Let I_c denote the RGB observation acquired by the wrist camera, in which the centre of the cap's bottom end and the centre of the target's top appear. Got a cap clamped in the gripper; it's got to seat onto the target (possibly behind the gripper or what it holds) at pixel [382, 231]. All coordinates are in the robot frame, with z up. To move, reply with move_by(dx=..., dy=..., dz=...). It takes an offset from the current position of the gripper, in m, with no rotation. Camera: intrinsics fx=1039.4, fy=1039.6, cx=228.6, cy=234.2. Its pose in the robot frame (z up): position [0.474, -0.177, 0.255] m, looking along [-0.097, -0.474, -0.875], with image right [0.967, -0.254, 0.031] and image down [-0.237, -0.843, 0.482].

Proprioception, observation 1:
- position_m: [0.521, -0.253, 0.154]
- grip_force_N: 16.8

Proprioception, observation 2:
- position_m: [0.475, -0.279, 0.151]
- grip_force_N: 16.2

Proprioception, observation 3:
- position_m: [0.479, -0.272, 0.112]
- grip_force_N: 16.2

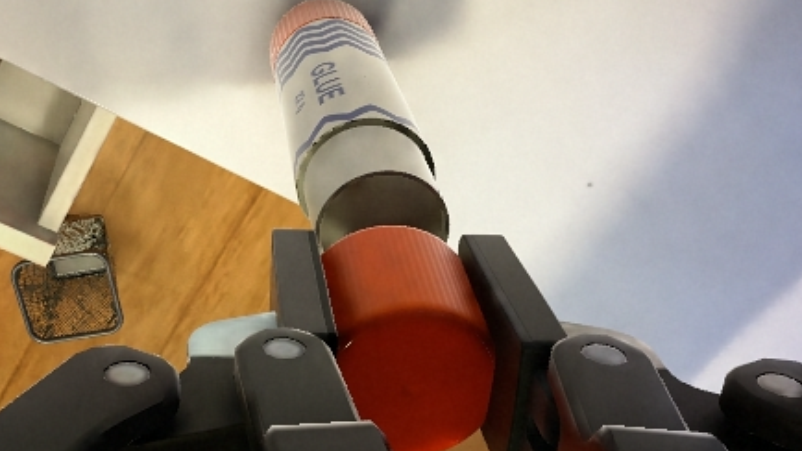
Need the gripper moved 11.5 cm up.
move_by(dx=0.000, dy=0.000, dz=0.115)

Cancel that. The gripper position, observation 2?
[0.475, -0.279, 0.151]

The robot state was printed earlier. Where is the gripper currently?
[0.479, -0.272, 0.112]

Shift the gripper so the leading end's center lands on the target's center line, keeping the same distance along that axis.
move_by(dx=0.003, dy=0.003, dz=0.000)
